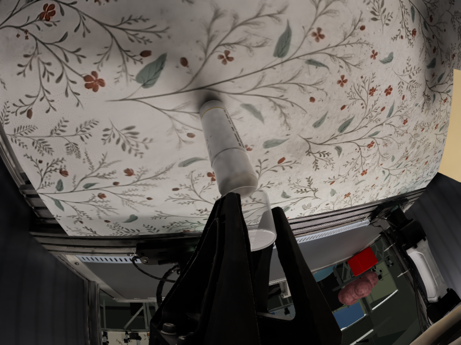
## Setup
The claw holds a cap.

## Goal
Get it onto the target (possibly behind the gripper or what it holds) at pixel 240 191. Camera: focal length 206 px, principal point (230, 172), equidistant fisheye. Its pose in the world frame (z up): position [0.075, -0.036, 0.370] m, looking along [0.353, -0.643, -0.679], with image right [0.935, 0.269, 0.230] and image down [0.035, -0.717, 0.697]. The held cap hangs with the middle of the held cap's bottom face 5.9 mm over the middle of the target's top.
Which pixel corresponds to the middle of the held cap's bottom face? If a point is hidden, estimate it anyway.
(245, 201)

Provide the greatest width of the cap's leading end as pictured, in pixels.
47 px

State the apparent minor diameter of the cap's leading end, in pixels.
28 px

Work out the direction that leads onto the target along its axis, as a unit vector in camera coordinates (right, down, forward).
[-0.23, -0.70, 0.68]

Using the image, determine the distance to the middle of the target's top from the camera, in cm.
11.6 cm

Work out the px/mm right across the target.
1.8

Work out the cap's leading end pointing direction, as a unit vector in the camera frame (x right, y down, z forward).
[-0.08, -0.70, 0.71]

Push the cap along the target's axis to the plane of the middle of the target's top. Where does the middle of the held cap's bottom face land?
(242, 193)

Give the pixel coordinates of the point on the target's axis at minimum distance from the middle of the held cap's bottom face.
(243, 199)

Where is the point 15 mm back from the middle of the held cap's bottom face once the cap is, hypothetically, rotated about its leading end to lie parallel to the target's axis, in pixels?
(253, 223)

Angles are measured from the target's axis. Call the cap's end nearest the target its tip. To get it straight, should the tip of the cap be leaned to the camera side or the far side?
Lean it 3° to the camera side.

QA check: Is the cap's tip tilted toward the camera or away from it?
The tip is tilted 3° away from the camera.

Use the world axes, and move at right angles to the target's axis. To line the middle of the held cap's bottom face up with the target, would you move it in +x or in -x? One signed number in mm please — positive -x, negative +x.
2

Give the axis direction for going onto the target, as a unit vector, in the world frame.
[0.00, 0.00, -1.00]

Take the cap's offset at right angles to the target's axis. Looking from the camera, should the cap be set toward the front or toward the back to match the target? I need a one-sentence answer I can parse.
It should be set toward the front.

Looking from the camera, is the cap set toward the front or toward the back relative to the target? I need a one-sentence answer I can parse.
It is set toward the back.

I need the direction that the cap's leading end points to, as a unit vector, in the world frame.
[0.15, 0.02, -0.99]

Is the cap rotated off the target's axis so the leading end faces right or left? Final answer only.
right

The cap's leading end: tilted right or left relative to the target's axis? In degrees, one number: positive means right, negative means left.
8

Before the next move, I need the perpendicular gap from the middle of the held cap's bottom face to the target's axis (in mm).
3 mm
